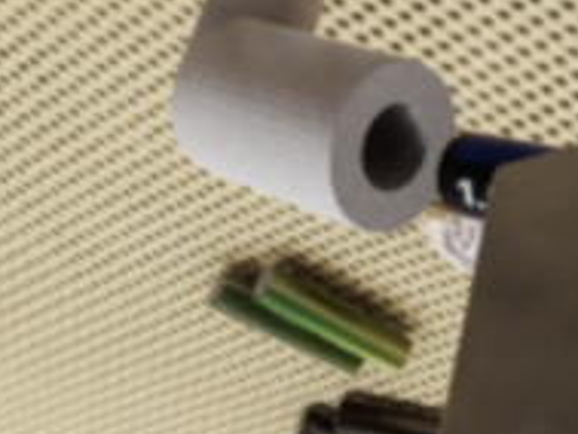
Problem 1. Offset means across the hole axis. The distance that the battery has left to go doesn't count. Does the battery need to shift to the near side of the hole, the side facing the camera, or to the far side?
far
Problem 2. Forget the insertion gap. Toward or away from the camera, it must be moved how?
Away from the camera
